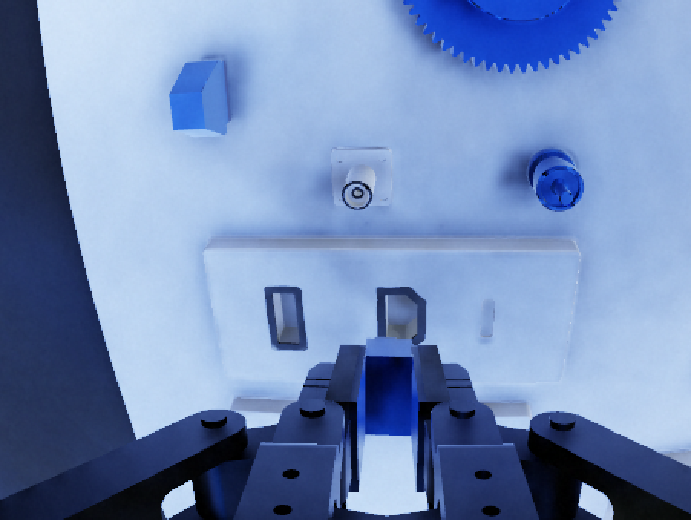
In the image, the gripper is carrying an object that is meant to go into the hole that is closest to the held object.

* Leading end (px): (387, 364)
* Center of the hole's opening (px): (400, 320)
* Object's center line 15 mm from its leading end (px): (387, 381)
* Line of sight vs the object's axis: 17 degrees
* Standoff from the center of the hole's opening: 19.9 mm
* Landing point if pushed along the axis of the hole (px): (390, 327)
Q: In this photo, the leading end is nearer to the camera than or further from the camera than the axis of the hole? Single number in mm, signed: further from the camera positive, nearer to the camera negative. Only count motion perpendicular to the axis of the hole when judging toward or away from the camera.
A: 2.9
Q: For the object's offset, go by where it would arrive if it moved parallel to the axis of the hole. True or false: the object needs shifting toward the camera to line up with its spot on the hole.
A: True
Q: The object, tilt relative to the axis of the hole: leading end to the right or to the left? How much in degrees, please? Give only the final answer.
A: 2 degrees left
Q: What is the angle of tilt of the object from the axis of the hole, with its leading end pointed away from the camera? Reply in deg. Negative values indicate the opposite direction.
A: 20
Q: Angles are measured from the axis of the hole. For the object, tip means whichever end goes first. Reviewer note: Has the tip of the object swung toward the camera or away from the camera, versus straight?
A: The tip has swung 20° away from the camera.
